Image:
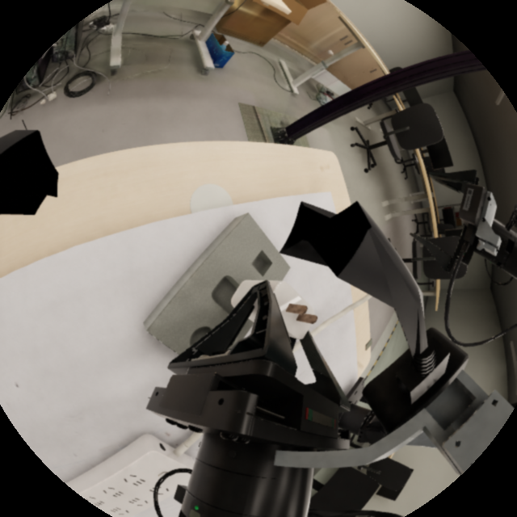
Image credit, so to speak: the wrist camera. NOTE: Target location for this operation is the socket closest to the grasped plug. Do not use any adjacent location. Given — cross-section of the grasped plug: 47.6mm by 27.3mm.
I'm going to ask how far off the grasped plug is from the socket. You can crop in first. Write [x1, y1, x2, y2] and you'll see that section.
[150, 220, 320, 390]
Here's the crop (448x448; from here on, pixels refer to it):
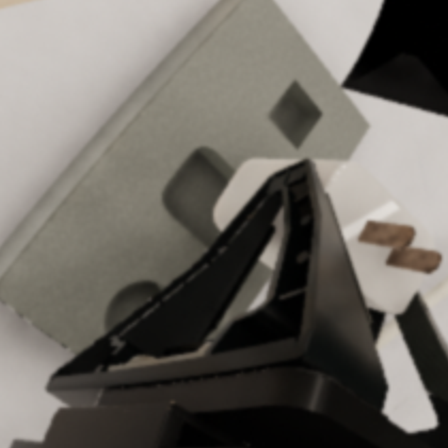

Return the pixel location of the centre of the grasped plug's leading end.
[274, 224]

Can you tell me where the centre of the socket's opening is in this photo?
[224, 211]

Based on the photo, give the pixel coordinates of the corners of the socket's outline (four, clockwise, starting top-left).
[203, 137], [285, 221], [244, 279], [153, 199]

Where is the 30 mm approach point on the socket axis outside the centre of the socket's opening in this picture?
[273, 223]

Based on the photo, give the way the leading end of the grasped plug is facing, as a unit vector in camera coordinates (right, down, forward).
[-0.57, 0.07, 0.81]

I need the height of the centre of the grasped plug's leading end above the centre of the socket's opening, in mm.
20.4 mm

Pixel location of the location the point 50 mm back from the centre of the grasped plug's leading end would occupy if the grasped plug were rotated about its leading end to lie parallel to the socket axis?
[385, 248]

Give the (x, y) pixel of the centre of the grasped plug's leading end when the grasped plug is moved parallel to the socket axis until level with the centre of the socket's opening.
[241, 216]

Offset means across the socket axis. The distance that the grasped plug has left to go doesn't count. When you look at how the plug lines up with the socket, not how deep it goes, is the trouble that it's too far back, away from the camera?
Yes

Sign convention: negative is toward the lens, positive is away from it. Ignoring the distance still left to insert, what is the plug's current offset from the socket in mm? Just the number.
7.8

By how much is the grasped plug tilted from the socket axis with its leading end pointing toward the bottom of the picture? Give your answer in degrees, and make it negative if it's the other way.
1

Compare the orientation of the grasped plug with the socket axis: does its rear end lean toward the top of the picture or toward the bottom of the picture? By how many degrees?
up, 1°

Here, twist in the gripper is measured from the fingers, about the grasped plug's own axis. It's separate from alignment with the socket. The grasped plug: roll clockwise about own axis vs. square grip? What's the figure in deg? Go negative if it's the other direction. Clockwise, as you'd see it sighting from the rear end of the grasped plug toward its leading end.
-5

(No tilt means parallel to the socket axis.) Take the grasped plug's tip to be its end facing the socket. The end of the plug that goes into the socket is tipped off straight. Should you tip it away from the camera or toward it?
toward

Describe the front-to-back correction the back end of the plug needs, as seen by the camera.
Leaning away from the camera

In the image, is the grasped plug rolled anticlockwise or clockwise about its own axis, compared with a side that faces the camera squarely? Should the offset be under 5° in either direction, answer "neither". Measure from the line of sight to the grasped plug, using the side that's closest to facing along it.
clockwise

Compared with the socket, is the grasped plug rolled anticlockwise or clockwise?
anticlockwise

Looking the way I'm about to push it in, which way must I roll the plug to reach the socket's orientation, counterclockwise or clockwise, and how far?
Clockwise, 5°.
